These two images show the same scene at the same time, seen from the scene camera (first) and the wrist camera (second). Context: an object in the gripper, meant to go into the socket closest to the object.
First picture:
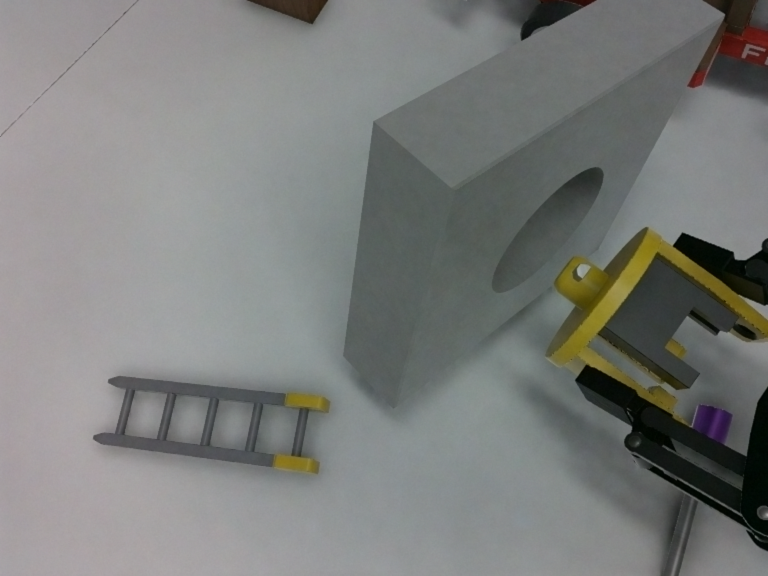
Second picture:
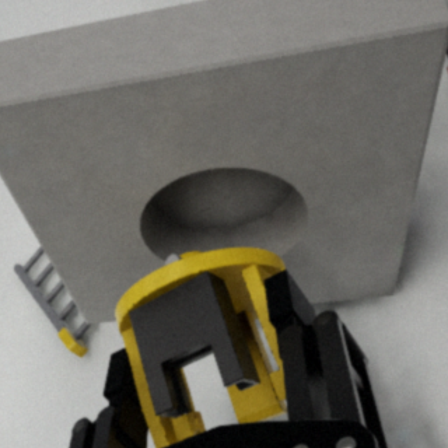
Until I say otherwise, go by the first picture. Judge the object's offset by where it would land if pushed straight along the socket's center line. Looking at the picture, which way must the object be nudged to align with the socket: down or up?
Up
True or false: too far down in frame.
True
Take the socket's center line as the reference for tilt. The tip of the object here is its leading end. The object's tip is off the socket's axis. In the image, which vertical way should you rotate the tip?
Up
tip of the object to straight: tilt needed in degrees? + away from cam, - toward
+16°
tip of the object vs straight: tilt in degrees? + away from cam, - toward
-16°
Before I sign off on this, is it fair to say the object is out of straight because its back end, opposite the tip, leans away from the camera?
Yes
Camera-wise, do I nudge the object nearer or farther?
farther
